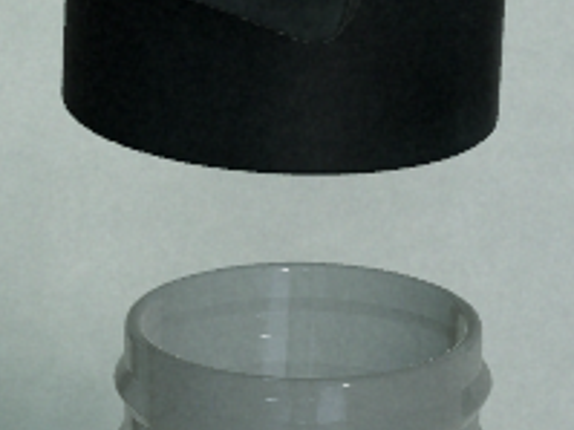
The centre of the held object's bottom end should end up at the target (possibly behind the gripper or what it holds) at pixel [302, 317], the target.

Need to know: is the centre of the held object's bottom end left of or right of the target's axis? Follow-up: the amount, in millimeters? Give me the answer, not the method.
Left, 2.5 mm
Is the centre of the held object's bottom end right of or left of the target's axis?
Left
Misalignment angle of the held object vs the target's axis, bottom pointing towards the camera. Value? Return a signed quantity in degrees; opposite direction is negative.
-1
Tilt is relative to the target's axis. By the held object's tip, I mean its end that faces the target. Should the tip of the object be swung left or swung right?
It should be swung right.
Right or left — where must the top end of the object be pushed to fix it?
It must be pushed to the left.
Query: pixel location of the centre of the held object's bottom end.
(278, 108)
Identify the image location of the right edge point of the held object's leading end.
(500, 119)
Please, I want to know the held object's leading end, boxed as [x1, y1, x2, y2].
[61, 47, 496, 177]
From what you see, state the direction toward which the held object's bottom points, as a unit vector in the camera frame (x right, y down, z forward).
[-0.03, 0.94, 0.33]
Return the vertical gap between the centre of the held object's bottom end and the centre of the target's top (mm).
21.0 mm
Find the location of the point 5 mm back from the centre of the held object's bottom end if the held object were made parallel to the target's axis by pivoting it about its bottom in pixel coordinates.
(279, 57)
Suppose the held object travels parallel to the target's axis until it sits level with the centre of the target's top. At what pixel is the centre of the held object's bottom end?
(276, 318)
